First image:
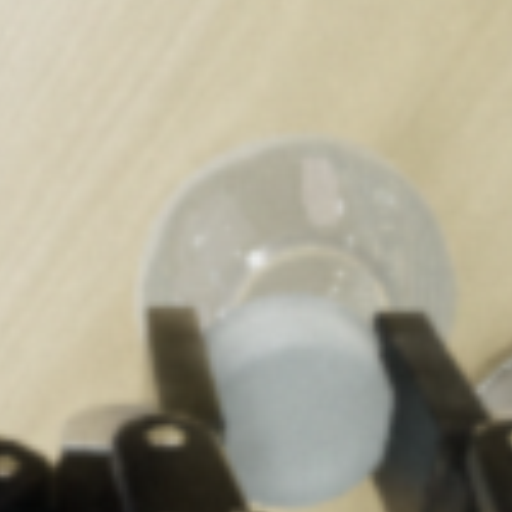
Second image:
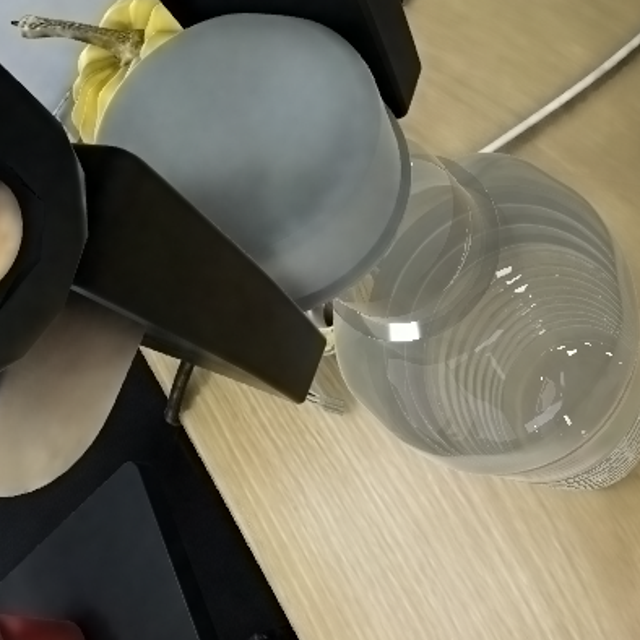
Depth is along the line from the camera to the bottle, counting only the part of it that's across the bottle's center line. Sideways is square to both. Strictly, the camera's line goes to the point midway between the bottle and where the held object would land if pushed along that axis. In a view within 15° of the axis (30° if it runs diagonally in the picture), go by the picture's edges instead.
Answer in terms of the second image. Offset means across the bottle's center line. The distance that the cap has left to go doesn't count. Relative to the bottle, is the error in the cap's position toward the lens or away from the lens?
Toward the lens
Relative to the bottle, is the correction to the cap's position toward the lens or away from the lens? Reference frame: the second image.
Away from the lens
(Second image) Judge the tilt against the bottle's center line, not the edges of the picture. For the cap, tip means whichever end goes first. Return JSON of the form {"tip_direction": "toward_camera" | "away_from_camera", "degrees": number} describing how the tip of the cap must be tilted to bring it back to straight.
{"tip_direction": "toward_camera", "degrees": 14}
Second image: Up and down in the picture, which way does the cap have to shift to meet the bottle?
Up
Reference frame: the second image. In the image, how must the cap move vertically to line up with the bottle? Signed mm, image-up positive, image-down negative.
+3.7 mm
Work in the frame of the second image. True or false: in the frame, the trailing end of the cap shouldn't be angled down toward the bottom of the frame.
False
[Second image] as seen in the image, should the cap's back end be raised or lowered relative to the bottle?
it should be lowered.
